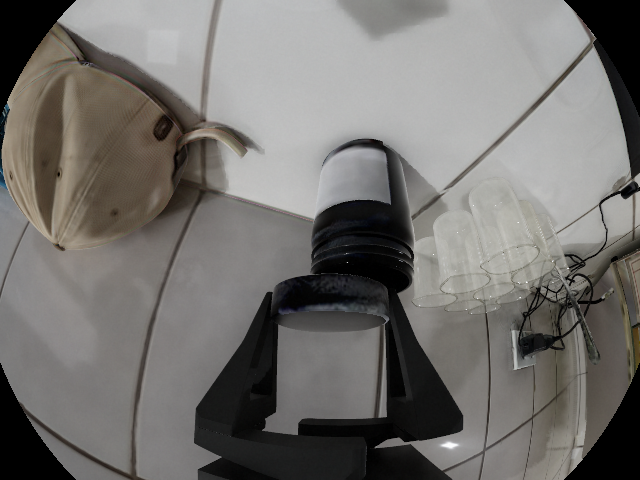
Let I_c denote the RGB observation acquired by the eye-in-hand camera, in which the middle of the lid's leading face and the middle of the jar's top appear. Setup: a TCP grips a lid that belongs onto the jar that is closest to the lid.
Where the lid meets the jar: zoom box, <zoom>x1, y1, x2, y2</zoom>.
<zoom>220, 150, 470, 400</zoom>
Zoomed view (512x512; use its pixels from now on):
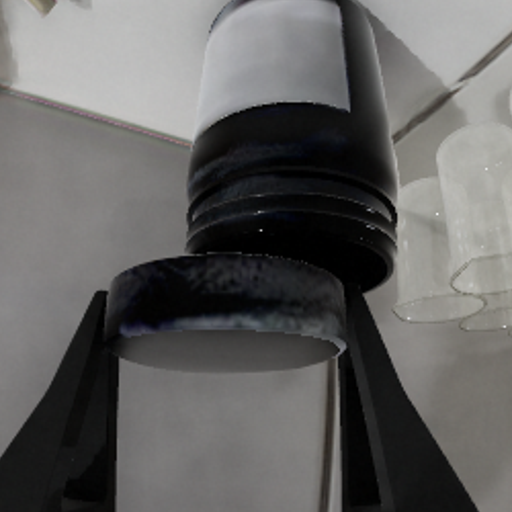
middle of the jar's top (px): [290, 275]
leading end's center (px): [225, 298]
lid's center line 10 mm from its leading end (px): [225, 332]
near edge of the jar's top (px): [300, 229]
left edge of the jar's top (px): [186, 269]
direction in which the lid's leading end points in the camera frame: [0.03, -0.85, 0.52]
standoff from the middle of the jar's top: 6.6 mm
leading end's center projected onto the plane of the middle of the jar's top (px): [227, 276]

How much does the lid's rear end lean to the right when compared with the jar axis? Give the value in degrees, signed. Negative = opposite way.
4

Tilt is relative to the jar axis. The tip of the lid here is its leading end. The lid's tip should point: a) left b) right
b

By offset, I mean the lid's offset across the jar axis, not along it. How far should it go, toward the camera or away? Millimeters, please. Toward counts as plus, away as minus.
+3.2 mm

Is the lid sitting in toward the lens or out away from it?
out

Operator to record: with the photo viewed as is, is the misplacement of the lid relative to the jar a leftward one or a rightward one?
Leftward

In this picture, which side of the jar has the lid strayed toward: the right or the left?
It has strayed toward the left.

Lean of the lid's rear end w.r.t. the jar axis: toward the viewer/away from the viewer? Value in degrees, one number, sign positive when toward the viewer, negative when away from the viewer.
0

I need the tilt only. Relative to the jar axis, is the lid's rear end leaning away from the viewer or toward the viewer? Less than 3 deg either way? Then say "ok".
ok
